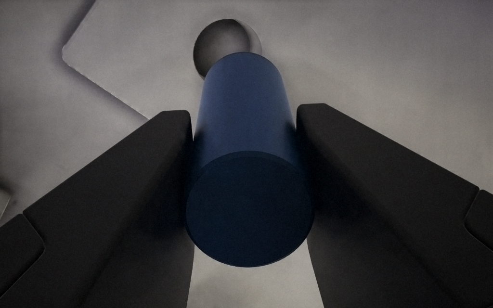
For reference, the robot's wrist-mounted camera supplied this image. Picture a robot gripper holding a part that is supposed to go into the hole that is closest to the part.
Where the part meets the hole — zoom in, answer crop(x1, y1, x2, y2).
crop(160, 0, 450, 290)
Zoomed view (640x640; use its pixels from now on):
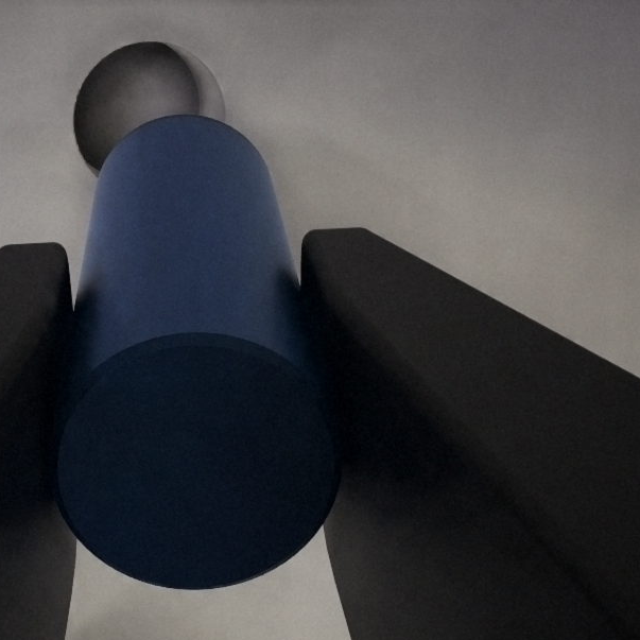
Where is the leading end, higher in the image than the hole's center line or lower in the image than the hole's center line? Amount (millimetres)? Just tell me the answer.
4 mm lower
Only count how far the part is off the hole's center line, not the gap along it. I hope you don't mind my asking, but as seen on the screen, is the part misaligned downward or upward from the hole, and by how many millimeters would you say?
Downward, 4 mm
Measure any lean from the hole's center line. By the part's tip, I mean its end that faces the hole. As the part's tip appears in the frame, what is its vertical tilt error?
Tip tilted up
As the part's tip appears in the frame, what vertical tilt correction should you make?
Tip tilted down
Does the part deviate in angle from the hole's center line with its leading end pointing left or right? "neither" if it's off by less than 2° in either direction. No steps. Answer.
right
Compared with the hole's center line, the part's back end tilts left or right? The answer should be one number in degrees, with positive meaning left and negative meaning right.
11
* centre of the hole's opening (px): [150, 120]
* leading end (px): [184, 201]
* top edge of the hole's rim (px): [150, 41]
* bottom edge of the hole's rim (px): [151, 197]
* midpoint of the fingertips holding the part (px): [175, 312]
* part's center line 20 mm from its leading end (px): [188, 281]
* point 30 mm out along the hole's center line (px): [213, 162]
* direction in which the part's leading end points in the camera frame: [-0.02, -0.40, 0.92]
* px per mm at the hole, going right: 9.0
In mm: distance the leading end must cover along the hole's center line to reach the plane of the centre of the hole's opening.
Unclear from nearly end-on: probably 19 to 34 mm. A side view would help.
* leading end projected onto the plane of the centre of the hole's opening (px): [133, 156]
